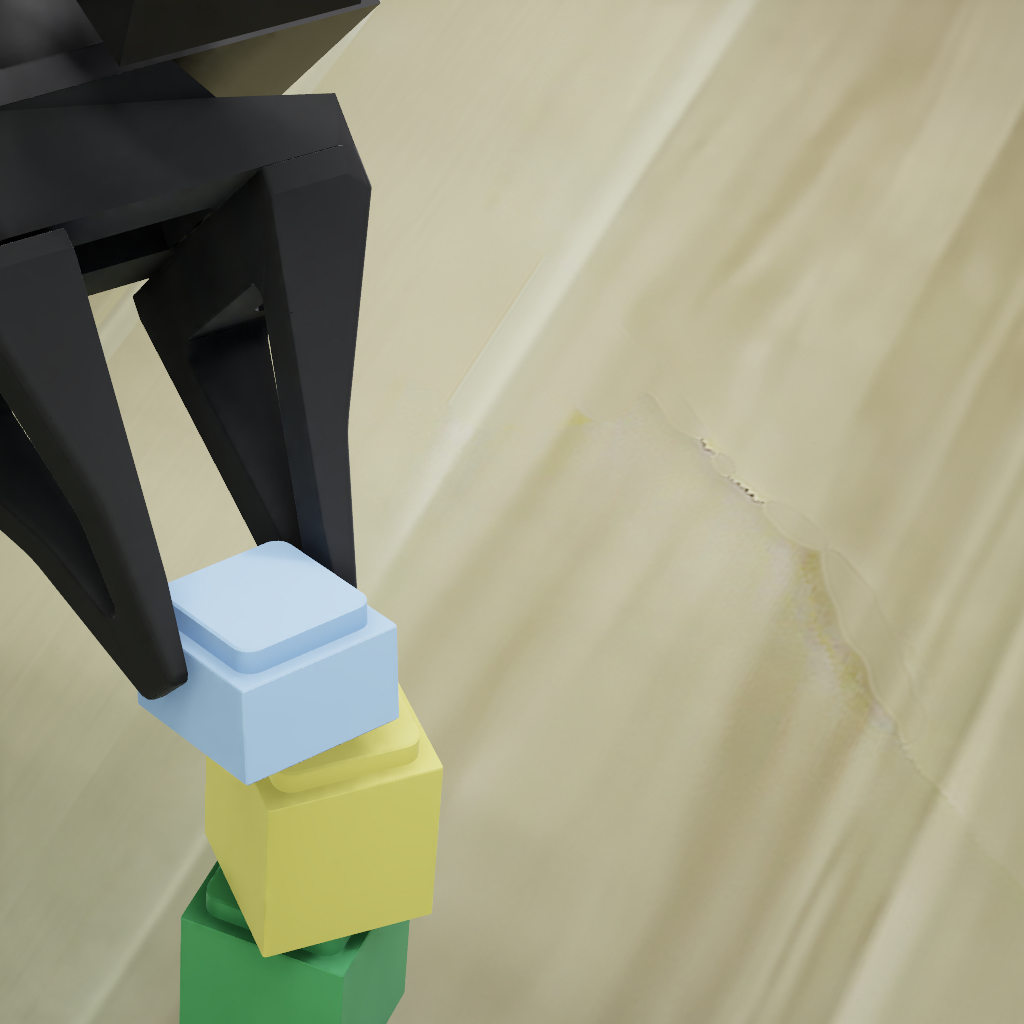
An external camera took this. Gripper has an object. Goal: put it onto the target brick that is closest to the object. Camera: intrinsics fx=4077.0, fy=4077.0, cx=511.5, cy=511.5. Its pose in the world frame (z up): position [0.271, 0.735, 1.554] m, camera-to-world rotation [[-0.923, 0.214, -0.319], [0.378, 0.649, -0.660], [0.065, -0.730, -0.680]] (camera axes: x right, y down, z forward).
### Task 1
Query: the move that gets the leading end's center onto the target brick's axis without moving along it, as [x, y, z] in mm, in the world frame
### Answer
[-11.8, -3.4, 0.0]
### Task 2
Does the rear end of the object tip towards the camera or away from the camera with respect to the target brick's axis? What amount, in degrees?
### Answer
Away, 12 degrees
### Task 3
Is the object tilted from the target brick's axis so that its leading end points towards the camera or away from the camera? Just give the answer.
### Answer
Towards
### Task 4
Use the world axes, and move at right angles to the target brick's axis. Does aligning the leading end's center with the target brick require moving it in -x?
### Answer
Yes
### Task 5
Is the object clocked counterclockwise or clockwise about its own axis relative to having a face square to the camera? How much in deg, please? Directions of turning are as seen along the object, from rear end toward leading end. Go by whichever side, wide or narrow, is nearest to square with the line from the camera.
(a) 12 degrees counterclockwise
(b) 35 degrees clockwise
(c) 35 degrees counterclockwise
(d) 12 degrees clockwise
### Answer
c
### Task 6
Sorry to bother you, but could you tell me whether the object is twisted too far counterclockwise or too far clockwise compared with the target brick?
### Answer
Counterclockwise
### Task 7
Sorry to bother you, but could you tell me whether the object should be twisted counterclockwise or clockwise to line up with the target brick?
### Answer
Clockwise
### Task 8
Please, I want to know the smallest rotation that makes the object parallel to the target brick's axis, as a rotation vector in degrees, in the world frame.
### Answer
[-13, 1, 0]
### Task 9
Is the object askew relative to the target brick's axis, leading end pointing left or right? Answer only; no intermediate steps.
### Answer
Right
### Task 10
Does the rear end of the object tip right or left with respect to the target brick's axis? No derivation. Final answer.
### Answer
Left
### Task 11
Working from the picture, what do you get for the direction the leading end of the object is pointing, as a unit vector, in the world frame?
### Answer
[0.01, 0.22, -0.98]
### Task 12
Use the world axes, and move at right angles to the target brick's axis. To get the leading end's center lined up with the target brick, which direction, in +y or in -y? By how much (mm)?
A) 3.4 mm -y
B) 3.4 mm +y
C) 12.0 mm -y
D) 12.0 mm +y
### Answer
A
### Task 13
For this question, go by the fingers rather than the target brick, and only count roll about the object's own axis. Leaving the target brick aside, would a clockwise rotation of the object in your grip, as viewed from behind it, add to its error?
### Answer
No
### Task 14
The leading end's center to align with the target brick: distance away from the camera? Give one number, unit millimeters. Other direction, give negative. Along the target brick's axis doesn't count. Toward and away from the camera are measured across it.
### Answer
7.6
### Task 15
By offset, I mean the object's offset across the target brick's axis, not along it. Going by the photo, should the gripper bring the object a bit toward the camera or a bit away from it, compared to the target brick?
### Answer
A bit away from the camera, 7.6 mm.
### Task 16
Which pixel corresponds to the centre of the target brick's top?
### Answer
[325, 706]
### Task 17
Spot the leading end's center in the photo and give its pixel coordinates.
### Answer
[268, 713]
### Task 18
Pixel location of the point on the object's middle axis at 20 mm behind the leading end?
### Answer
[263, 613]
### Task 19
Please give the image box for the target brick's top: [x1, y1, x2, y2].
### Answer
[226, 636, 426, 778]
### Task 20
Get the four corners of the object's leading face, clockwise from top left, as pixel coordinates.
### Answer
[137, 706], [288, 642], [400, 720], [246, 789]
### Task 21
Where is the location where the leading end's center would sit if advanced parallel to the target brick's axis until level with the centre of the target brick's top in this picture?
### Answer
[267, 735]
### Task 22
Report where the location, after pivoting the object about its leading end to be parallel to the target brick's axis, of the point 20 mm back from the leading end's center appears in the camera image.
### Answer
[271, 629]
